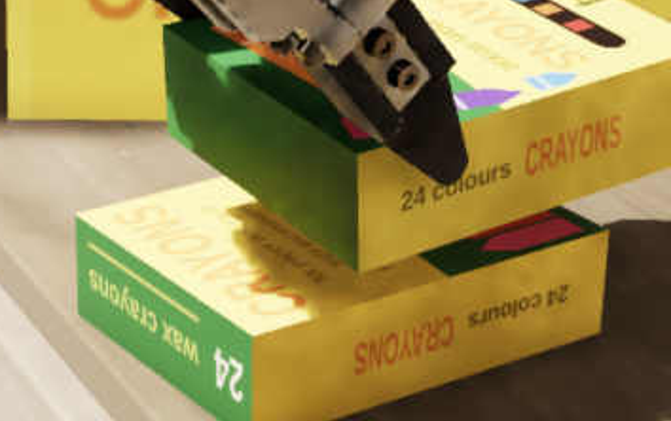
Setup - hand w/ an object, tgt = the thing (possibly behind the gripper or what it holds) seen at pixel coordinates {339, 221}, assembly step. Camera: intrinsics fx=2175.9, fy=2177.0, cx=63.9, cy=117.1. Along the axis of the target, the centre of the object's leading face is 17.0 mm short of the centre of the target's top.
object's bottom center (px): (434, 145)
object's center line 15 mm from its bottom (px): (439, 83)
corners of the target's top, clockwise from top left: (73, 213), (410, 128), (611, 230), (251, 337)
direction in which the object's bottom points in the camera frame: [0.00, 0.89, 0.46]
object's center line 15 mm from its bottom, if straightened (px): (438, 81)
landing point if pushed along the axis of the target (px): (429, 215)
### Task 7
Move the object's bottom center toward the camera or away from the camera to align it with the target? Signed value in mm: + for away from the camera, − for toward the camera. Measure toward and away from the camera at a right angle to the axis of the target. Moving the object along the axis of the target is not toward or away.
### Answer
-6.2
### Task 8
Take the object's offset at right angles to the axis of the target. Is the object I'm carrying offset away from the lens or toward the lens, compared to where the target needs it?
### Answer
It's offset away from the lens.
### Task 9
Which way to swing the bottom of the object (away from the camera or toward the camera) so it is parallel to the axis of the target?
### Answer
toward
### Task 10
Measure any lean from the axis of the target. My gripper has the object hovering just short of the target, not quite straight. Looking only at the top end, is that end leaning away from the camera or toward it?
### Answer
Toward the camera.
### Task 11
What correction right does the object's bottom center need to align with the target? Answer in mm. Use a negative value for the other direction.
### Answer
-19.7
